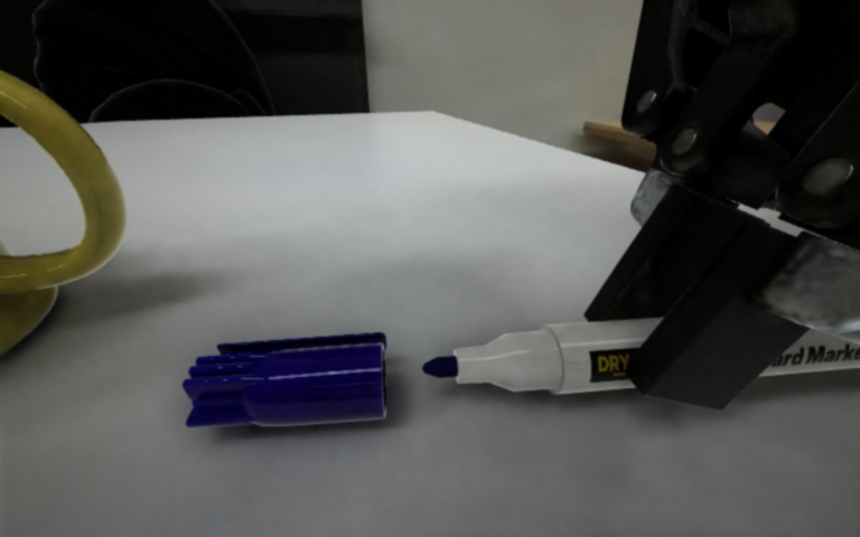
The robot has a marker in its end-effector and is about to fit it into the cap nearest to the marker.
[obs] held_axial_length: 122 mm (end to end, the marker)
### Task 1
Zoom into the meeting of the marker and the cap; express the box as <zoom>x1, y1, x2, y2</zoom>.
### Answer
<zoom>350, 290, 540, 480</zoom>
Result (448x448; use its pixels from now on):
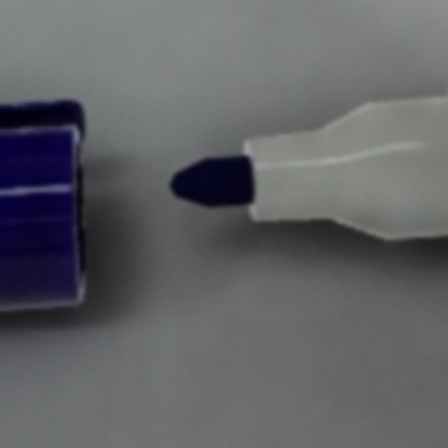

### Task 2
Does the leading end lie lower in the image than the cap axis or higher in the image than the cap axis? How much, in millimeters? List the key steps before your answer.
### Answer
Leading end at (169,185), cap at (79,211)
Gap along the axis ≈ 8.3 mm
Pushed straight in, it lands at (78,192)
Its miss has a component of 19.9 px toward the top of the picture
Scale that way ≈ 11.36 px/mm
Offset = 19.9 / 11.36 = 1.8 mm
Answer: 1.8 mm higher

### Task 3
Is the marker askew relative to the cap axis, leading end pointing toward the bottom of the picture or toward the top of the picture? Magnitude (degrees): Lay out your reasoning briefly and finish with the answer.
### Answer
Leading end at (169,185)
20 mm back along its center line: (381,169)
If it were straight, that would be at (381,171)
The difference has a component of 1.6 px toward the top of the picture
At about 11.02 px/mm, that's 1.6 / 11.02 = 0.1 mm
Its back end leans asin(0.1 / 20) = 0° that way
Answer: 0°
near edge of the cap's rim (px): (76,213)
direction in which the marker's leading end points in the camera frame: [-1.00, 0.05, -0.08]
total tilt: 1°
